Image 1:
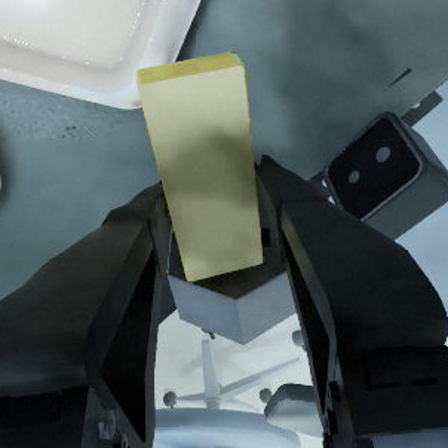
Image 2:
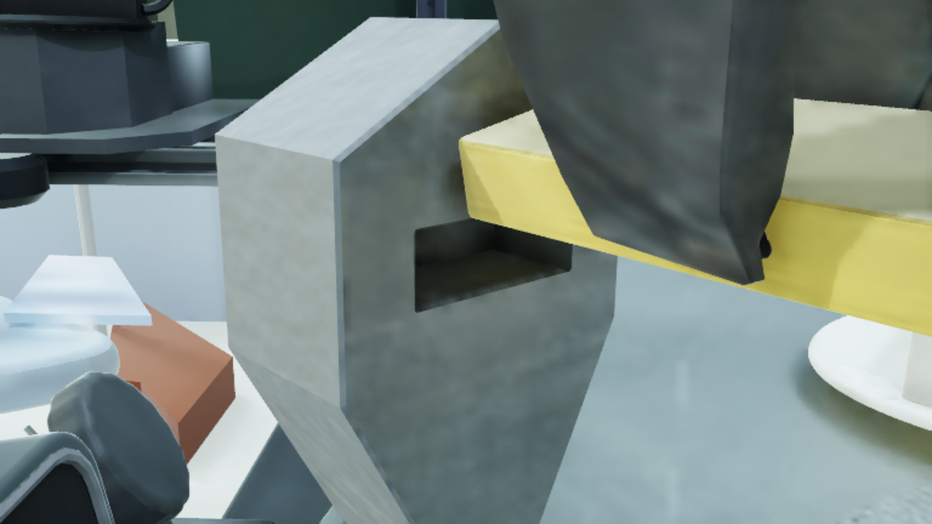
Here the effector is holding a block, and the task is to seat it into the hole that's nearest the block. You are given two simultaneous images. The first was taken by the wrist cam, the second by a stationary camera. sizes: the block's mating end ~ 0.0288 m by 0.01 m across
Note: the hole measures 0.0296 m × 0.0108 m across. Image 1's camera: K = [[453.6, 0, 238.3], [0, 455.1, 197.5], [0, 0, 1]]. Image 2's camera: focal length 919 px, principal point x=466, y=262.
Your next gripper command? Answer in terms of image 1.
Twist the block 12° clockwise, as seen from its back end. Move the block 5.5 mm right and 13.8 mm farther from the camera. Then slide it straight in.
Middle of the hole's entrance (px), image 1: x=233, y=240
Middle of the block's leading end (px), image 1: x=223, y=263
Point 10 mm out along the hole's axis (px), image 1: x=231, y=222
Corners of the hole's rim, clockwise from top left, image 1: x=197, y=234, x=269, y=227, x=271, y=246, x=197, y=254
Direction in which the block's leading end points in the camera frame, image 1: [0.10, 0.77, 0.63]
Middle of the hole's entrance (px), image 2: x=499, y=252
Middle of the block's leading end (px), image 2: x=538, y=145
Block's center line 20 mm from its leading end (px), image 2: x=664, y=165
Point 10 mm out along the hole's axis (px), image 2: x=555, y=267
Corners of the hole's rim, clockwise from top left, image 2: x=414, y=229, x=574, y=198, x=571, y=270, x=414, y=313
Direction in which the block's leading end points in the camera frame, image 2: [-0.68, -0.21, 0.71]
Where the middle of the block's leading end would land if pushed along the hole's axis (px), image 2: x=524, y=143
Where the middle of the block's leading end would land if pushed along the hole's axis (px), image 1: x=224, y=268
